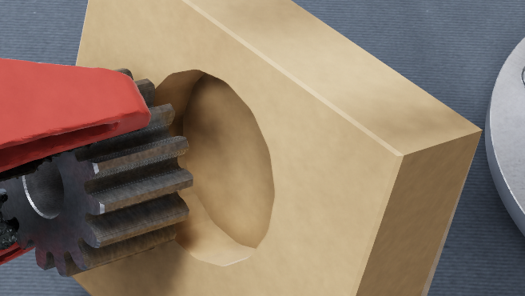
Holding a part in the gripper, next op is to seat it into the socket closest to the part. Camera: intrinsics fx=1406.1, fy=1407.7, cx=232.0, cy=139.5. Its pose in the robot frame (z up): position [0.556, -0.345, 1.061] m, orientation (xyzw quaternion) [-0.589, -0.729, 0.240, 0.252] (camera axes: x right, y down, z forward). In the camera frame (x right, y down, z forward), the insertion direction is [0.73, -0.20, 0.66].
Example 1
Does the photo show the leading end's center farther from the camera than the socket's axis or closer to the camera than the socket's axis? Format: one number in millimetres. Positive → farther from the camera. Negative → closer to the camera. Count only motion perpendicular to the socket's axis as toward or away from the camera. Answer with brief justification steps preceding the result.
Leading end at (134, 158), socket at (203, 168)
Gap along the axis ≈ 2.4 mm
Pushed straight in, it lands at (142, 156)
Its miss has a component of 55.0 px farther from the camera
Scale that way ≈ 2.79 px/mm
Offset = 55.0 / 2.79 = 19.7 mm
Final answer: +19.7
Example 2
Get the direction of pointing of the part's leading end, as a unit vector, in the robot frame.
[-0.70, 0.65, -0.29]
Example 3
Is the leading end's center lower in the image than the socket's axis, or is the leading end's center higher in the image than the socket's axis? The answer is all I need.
higher
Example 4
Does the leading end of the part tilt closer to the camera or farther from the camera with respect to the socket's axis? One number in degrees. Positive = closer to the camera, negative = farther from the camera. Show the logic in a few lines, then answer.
If it were straight, the part would be seen about 53° from end-on
It's seen about 54° from end-on
Its rear end leans 54 - 53 = 1° farther from the camera, so its leading end points closer to the camera
Final answer: +1
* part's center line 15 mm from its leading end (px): (81, 172)
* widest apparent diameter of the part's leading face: 183 px
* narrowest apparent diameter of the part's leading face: 108 px
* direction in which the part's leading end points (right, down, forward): [0.74, -0.20, 0.64]
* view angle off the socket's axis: 50°
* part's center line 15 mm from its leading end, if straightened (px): (82, 172)
